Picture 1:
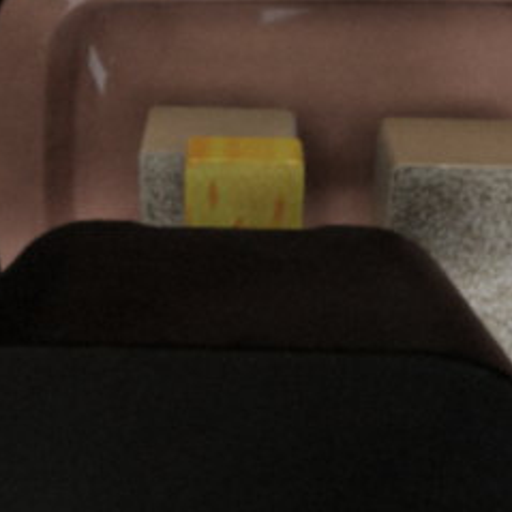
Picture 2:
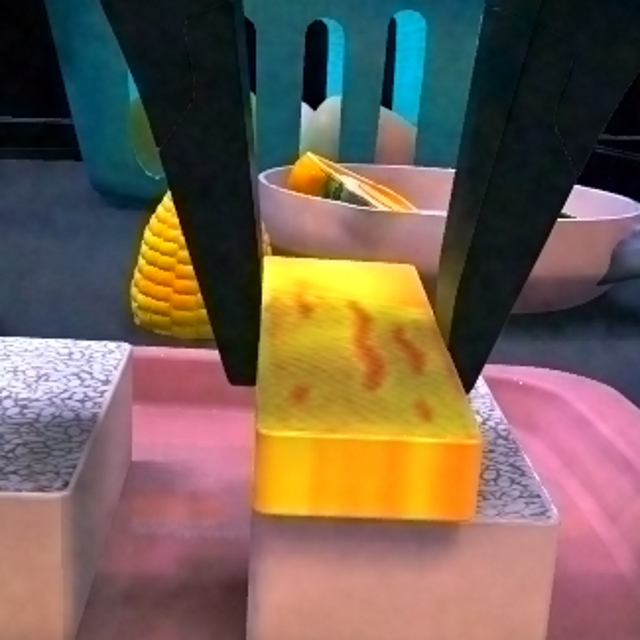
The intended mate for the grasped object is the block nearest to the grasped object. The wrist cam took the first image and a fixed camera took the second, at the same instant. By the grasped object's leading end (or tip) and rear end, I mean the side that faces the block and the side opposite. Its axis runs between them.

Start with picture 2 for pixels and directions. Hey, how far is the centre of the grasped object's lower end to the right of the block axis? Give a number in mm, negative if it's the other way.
-6.0

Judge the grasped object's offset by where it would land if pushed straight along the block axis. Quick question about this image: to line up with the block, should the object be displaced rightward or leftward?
It should be displaced rightward.

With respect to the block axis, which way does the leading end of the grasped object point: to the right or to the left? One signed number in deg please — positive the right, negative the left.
-1

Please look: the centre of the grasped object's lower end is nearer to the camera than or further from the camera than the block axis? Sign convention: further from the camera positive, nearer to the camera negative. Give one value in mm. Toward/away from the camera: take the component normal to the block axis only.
-2.8

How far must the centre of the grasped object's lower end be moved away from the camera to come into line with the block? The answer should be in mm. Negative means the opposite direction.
+2.8

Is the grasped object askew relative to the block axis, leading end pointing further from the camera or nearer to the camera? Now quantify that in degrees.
further, 3°

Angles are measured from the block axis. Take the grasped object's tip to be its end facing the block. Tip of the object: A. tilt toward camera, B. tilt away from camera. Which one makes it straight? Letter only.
A
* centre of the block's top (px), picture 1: (216, 274)
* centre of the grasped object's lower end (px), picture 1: (242, 276)
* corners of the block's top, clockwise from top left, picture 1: (136, 149), (302, 154), (286, 382), (142, 378)
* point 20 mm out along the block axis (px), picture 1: (213, 338)
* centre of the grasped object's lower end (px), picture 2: (347, 401)
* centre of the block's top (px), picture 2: (388, 418)
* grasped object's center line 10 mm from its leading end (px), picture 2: (352, 333)
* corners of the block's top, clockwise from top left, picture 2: (263, 348), (481, 359), (568, 519), (249, 507)
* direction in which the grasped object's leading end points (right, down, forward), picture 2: [-0.08, 0.93, 0.36]
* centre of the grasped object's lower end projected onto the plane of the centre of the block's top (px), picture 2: (346, 422)
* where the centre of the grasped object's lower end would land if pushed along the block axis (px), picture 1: (242, 267)

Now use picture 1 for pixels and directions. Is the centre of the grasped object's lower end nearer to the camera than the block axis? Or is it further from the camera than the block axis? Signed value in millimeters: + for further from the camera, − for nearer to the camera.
-2.4

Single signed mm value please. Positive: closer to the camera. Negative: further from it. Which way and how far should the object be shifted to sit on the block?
-2.4
